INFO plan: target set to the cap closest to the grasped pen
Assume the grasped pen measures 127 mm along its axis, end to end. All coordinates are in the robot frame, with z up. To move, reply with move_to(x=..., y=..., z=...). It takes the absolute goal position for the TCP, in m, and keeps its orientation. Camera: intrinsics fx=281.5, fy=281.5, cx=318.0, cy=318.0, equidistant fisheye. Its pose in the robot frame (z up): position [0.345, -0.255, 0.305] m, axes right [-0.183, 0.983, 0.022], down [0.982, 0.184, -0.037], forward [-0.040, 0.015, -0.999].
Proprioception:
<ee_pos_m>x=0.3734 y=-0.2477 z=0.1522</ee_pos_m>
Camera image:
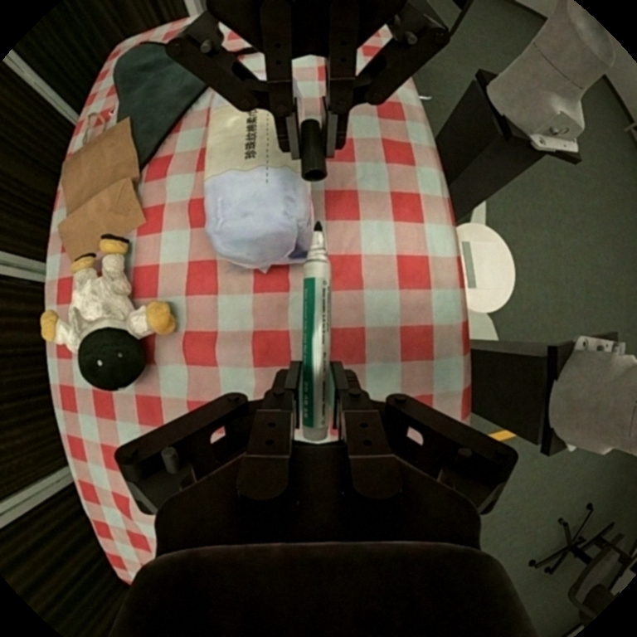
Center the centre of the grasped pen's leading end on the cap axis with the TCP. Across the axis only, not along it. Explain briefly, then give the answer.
Now at x=0.3734 y=-0.2477 z=0.1522
Move by x=0.0000 y=-0.0001 z=0.0030
x: 0.3734 + 0.0000 = 0.3734
y: -0.2477 - 0.0001 = -0.2478
z: 0.1522 + 0.0030 = 0.1552
So: move_to(x=0.3734, y=-0.2478, z=0.1552)

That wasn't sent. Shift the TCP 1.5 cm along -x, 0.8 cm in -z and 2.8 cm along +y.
move_to(x=0.3584, y=-0.2197, z=0.1442)
